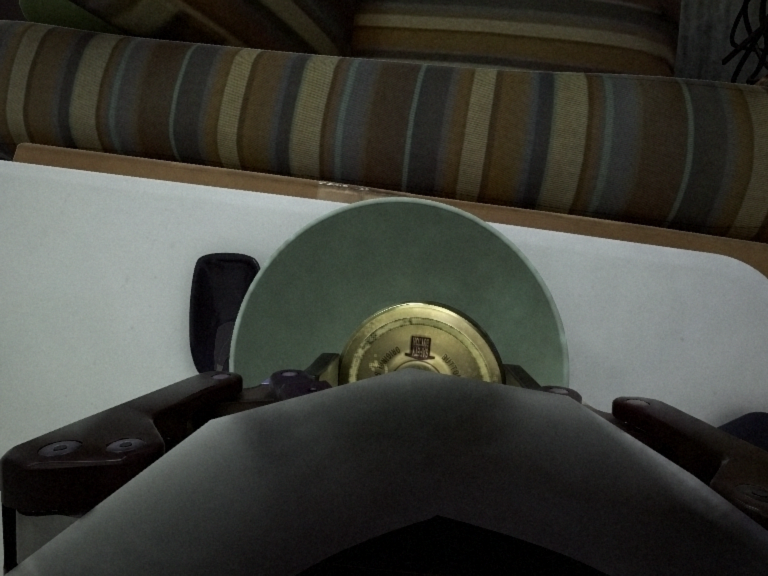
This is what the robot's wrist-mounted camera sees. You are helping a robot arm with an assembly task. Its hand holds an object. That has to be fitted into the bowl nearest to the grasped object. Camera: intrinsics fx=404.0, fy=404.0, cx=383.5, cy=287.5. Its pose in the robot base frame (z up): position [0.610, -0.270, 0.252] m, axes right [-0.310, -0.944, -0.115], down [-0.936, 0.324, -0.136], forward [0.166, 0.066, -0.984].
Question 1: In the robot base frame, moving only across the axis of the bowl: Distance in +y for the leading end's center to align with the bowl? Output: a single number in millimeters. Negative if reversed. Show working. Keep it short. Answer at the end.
Move right ≈ -12.9 mm, along [-0.31, -0.95, 0.00]
Move down in the image ≈ -7.9 mm, along [-0.95, 0.31, 0.00]
y: -12.9 × -0.95 + -7.9 × 0.31 = 9.8 mm
Final answer: 9.8

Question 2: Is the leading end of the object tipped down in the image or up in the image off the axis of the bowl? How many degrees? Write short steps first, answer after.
Leading end at (420, 381)
10 mm back along its center line: (417, 388)
If it were straight, that would be at (419, 384)
The difference has a component of 5.0 px down in the image
At about 2.68 px/mm, that's 5.0 / 2.68 = 1.9 mm
Its back end leans asin(1.9 / 10) = 11° that way, so its leading end points up in the image
Final answer: 11° up

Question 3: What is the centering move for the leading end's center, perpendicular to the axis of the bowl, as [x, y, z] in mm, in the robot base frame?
[11.5, 9.7, 0.0]

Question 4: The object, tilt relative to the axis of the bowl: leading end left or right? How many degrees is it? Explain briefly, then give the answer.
Leading end at (420, 381)
10 mm back along its center line: (417, 388)
If it were straight, that would be at (419, 384)
The difference has a component of 2.2 px left
At about 2.62 px/mm, that's 2.2 / 2.62 = 0.8 mm
Its back end leans asin(0.8 / 10) = 5° that way, so its leading end points right
Final answer: 5° right

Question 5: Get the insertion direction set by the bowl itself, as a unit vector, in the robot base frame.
[0.00, 0.00, -1.00]

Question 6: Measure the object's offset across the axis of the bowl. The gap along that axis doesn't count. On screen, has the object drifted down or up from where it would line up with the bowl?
Down

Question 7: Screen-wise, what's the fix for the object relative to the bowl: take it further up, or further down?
Take it further up on the screen.

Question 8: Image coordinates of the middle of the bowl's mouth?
(390, 360)

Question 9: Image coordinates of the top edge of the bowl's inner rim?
(390, 201)

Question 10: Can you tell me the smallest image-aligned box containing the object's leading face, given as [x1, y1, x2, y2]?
[342, 300, 505, 461]

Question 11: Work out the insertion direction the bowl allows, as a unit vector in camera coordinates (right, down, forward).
[0.12, 0.14, 0.98]

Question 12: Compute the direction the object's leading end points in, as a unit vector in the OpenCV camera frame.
[0.20, -0.05, 0.98]

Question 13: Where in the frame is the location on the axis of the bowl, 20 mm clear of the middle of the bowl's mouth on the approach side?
(385, 362)

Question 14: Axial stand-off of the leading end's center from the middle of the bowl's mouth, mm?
Unclear from nearly end-on: probably 0 to 13 mm. A side view would help.

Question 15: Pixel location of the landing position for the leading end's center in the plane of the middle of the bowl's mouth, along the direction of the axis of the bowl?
(420, 379)

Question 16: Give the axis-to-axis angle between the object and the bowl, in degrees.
12
